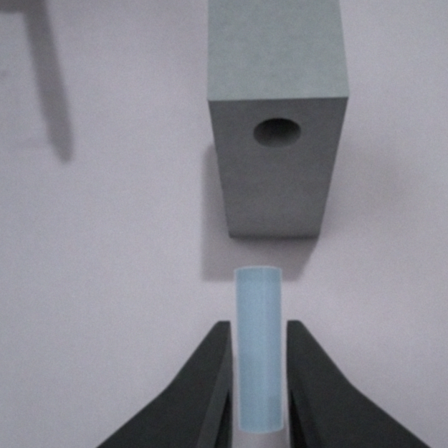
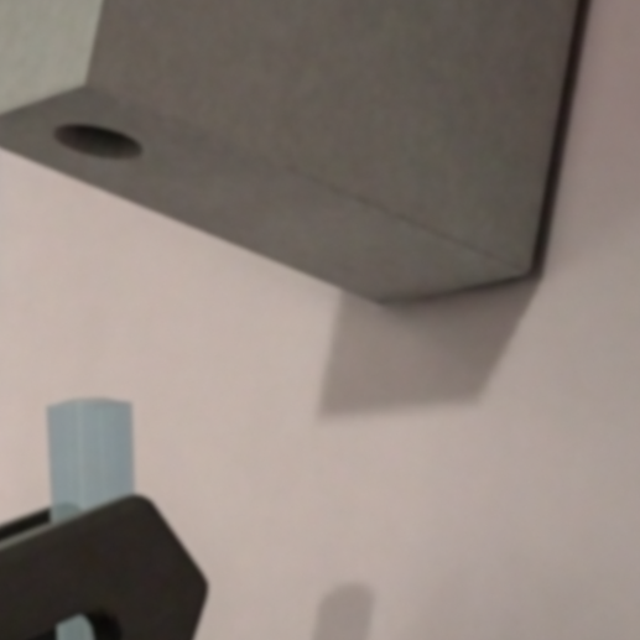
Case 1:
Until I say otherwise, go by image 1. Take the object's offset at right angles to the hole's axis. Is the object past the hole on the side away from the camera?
Yes

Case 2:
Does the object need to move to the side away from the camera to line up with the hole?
No

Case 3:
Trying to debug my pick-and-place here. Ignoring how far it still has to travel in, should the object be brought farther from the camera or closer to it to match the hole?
Closer

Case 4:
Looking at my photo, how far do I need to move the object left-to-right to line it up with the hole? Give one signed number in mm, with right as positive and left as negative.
+5 mm

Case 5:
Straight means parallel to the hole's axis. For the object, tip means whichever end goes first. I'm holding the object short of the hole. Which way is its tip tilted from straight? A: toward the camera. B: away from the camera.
A

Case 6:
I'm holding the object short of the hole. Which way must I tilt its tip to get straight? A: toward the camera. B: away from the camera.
B
